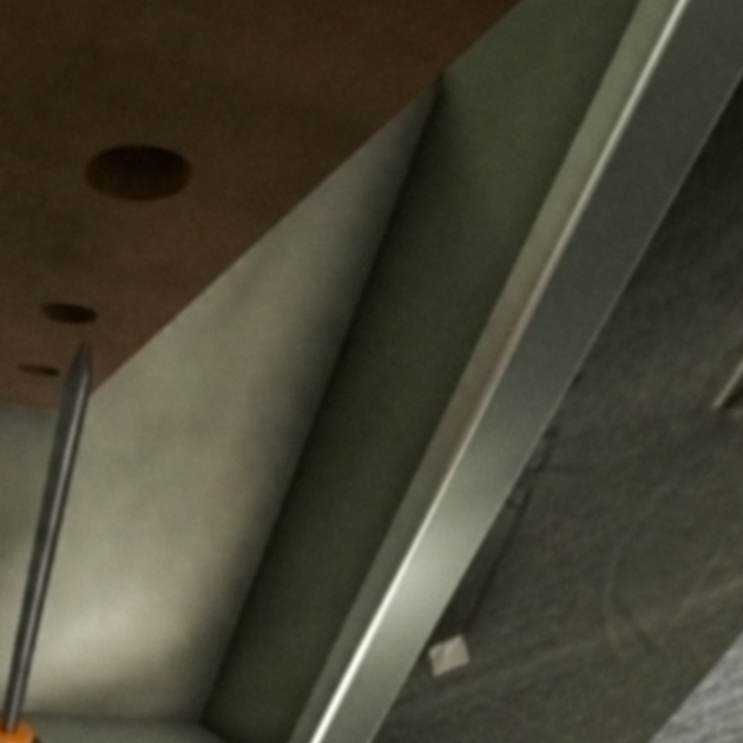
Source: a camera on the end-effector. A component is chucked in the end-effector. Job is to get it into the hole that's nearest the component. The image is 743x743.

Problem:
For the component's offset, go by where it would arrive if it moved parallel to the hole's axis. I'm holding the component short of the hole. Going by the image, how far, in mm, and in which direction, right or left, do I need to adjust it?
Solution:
3.9 mm, left
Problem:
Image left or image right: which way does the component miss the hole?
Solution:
Image right
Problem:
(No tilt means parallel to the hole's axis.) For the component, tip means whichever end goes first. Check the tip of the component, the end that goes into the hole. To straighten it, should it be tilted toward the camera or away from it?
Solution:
Away from it
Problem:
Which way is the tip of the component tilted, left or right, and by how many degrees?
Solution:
Left, 3 degrees
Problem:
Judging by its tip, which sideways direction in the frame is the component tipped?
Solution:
Left
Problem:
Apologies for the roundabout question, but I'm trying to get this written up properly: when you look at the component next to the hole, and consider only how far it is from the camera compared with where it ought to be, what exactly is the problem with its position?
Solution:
It's too far from the camera
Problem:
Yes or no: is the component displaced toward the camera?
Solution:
No
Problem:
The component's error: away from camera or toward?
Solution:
Away from the camera.
